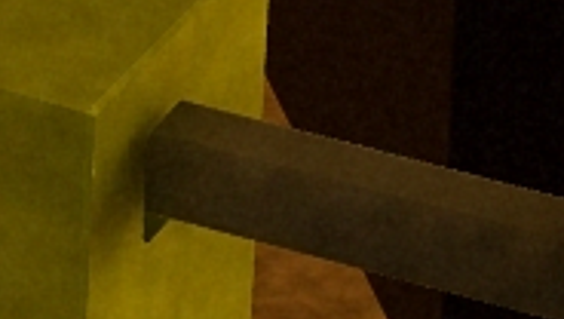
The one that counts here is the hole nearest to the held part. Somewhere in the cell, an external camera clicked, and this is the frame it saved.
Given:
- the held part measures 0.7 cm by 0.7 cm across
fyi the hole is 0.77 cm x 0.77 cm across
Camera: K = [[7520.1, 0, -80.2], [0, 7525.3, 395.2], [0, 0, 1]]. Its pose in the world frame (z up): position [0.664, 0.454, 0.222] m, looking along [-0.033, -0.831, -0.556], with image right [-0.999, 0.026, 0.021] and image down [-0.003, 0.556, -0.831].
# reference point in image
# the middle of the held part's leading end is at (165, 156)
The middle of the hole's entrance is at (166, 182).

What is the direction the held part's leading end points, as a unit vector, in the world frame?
[0.88, -0.48, -0.03]
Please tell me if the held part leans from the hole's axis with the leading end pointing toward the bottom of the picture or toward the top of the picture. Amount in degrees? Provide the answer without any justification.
1 degree down
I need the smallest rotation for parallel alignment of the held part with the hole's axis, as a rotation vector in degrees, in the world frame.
[-1, -1, 0]
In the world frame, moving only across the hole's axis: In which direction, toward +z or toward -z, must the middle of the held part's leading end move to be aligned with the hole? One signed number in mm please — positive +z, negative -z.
-4.8
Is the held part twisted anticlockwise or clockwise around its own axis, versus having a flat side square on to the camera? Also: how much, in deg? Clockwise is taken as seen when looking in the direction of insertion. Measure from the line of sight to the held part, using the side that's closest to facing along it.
35 degrees anticlockwise
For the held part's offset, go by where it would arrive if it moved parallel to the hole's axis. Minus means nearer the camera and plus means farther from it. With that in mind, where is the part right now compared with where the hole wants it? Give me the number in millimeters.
-5.7 mm
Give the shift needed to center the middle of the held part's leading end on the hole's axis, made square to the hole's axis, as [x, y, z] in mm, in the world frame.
[-1.7, -3.2, -4.8]
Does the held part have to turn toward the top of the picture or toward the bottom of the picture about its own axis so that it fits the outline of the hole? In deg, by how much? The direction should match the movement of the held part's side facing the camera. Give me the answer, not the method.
2 degrees up
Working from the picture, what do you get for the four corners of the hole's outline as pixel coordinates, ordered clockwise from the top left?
(190, 115), (186, 202), (142, 249), (146, 162)
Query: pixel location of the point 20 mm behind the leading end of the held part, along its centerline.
(410, 220)
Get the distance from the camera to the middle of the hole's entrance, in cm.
56.8 cm
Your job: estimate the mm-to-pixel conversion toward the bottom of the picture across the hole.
13.3
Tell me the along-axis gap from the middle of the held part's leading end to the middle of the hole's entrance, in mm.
1.5
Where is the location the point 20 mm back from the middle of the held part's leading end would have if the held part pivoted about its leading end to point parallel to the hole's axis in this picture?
(409, 226)
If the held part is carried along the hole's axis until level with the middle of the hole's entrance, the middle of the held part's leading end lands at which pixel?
(147, 151)
